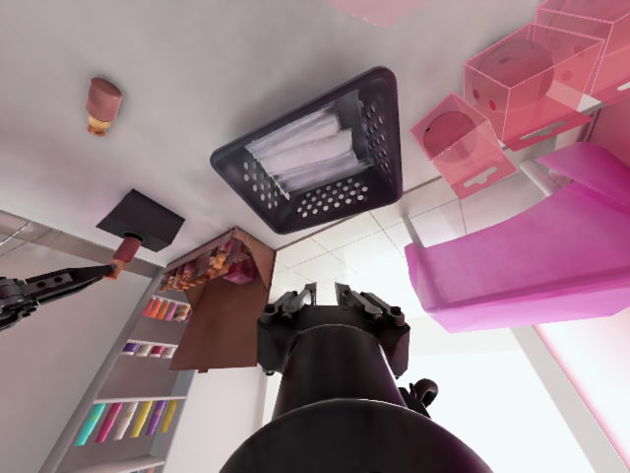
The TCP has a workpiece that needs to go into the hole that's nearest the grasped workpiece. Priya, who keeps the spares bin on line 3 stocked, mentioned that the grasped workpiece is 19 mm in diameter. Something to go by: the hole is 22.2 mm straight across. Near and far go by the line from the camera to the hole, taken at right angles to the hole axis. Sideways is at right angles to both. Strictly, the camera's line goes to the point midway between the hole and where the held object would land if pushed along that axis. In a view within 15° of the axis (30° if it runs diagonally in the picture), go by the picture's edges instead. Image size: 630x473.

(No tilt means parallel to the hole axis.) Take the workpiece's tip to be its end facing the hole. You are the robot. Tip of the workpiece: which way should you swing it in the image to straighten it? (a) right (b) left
a
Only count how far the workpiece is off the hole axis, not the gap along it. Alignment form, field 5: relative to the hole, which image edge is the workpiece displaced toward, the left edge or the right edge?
Right edge
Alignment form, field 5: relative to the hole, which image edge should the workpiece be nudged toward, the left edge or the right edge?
Left edge
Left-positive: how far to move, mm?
2.0 mm
